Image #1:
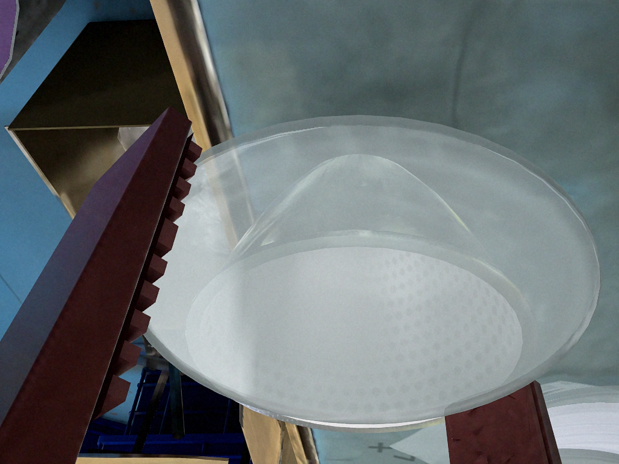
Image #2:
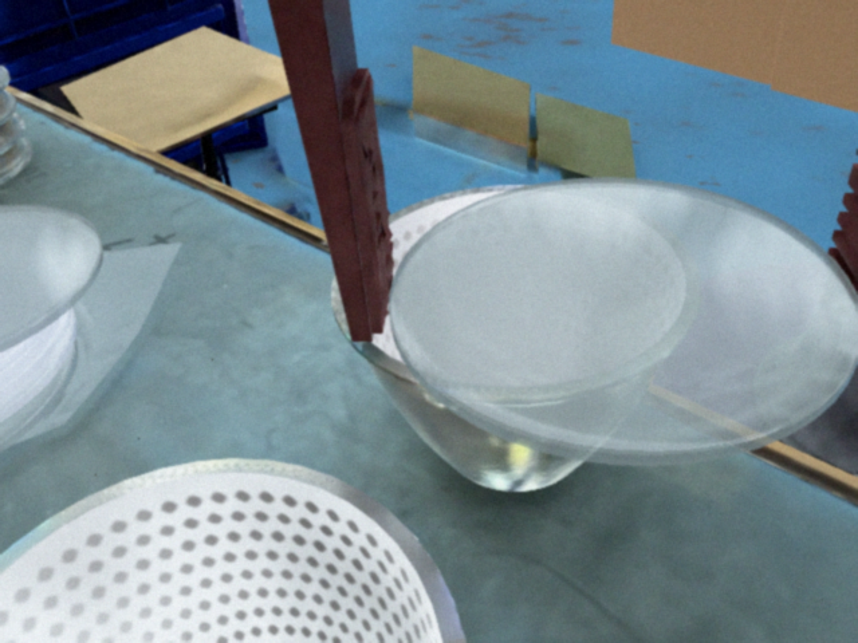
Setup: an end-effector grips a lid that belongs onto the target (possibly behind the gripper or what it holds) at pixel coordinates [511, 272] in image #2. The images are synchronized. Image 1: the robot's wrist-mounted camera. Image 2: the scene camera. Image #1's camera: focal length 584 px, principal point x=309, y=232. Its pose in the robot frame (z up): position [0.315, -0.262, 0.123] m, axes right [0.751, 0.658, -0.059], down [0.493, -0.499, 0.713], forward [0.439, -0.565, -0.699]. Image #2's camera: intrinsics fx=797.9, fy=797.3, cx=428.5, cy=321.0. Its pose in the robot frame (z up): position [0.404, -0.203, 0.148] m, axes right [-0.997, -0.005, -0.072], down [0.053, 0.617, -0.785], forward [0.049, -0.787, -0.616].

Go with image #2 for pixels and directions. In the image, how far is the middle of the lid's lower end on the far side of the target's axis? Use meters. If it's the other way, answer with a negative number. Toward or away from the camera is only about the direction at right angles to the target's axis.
-0.0146
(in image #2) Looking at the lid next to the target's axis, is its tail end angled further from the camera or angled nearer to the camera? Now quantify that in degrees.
0 degrees
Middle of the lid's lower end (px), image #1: x=353, y=305
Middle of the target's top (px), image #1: x=357, y=354
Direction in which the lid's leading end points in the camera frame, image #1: [0.06, -0.71, 0.70]
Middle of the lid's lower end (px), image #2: x=613, y=296
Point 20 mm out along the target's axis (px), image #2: x=511, y=188
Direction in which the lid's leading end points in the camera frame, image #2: [0.07, 0.79, 0.61]
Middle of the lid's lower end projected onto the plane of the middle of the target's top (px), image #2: x=611, y=318
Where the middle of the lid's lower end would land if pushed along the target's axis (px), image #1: x=353, y=284
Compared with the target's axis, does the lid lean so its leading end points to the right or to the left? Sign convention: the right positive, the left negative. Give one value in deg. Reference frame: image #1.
0
